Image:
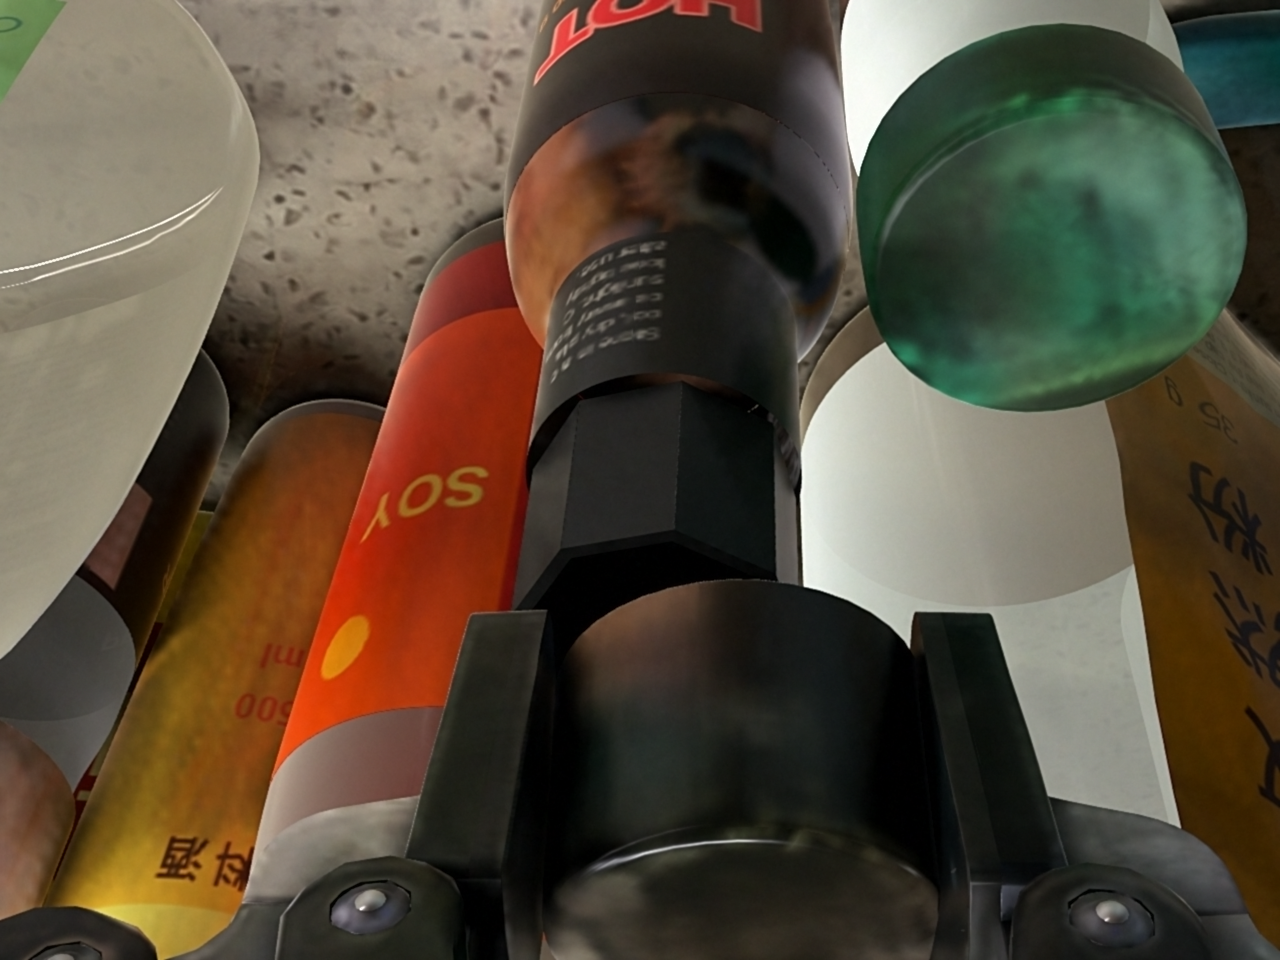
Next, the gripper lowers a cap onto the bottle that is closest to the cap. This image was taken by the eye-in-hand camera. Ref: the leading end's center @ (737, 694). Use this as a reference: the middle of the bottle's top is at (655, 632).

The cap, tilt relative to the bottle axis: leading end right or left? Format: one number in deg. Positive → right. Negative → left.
-1

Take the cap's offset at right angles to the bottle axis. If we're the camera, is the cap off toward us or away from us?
toward us

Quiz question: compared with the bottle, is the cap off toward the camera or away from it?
Toward it

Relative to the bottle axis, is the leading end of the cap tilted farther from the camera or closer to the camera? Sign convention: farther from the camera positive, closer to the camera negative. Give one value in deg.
-4
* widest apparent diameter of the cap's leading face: 366 px
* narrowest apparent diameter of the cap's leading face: 215 px
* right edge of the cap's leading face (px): (921, 698)
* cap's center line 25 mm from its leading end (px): (742, 946)
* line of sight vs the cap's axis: 54°
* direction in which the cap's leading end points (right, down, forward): [0.03, -0.72, 0.69]
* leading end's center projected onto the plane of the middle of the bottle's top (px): (738, 630)
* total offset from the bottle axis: 8.0 mm
